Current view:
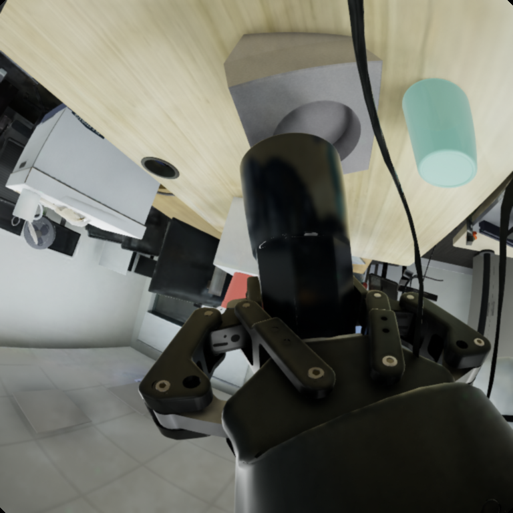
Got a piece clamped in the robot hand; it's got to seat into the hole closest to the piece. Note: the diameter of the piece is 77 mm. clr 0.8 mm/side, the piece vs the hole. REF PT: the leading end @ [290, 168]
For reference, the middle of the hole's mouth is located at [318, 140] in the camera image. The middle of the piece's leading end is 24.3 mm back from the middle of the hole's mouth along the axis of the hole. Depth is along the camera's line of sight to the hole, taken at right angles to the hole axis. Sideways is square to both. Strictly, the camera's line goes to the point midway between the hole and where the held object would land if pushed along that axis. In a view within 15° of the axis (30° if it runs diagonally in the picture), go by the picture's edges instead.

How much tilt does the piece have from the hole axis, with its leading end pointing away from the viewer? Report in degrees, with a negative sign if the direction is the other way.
-3
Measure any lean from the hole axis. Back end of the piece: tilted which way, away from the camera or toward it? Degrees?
Away from the camera, 3°
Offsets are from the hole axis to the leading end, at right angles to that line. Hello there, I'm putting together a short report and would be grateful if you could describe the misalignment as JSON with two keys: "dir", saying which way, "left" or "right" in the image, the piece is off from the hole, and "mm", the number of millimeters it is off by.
{"dir": "left", "mm": 29}
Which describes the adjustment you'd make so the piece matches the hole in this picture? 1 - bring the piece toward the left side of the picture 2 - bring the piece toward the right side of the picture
2
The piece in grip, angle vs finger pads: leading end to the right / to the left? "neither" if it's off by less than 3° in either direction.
neither
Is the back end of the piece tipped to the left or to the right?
left
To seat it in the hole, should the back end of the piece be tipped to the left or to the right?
right
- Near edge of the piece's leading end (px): [271, 135]
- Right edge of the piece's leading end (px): [339, 155]
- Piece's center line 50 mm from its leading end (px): [298, 226]
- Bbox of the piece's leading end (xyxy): [239, 131, 340, 195]
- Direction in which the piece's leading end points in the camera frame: [-0.05, -0.95, 0.32]
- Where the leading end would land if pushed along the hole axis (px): [283, 148]
